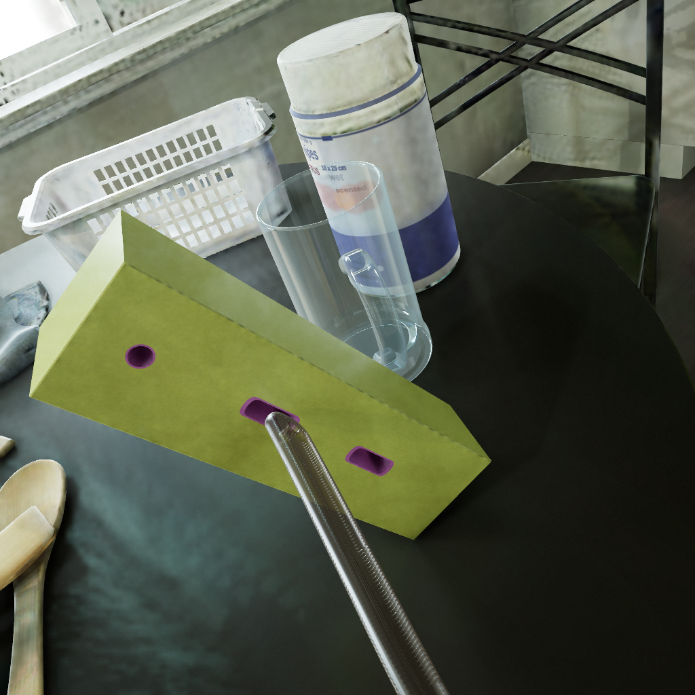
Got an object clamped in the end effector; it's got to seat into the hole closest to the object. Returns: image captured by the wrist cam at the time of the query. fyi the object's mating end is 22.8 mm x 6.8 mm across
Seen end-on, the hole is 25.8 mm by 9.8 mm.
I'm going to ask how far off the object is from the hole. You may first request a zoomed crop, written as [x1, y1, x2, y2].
[180, 360, 390, 570]
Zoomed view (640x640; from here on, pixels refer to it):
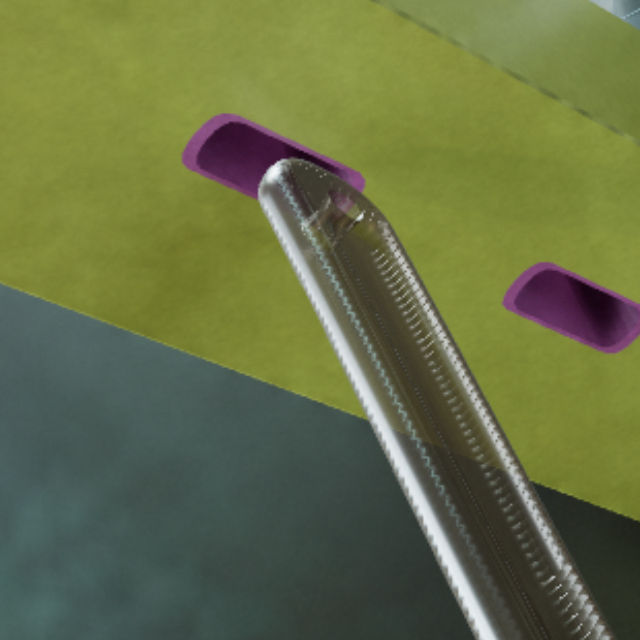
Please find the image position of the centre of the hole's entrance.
(276, 171)
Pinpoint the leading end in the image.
(308, 179)
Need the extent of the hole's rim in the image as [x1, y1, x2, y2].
[186, 115, 361, 223]
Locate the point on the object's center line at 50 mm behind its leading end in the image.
(426, 408)
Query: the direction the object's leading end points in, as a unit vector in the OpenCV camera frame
[-0.38, -0.49, 0.78]
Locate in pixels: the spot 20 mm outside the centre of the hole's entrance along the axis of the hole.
(307, 258)
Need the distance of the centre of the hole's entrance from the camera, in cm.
28.2 cm
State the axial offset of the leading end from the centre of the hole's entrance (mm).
5 mm
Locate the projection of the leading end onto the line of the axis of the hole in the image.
(282, 189)
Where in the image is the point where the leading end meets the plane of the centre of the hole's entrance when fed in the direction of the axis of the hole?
(301, 160)
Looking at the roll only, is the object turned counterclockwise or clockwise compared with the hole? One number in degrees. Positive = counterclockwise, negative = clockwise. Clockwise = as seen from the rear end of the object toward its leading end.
-2
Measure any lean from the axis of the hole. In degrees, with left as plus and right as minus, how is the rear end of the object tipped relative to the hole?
-4°
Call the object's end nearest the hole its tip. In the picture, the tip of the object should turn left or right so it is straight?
right
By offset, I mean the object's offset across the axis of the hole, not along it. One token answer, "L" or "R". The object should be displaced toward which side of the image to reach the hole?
L
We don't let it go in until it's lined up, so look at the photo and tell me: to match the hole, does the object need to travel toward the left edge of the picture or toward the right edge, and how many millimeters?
Toward the left edge, 4 mm
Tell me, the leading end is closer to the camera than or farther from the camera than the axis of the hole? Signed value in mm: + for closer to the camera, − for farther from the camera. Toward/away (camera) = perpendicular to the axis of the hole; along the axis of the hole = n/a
0
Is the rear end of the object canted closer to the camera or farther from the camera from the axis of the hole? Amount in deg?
closer, 1°
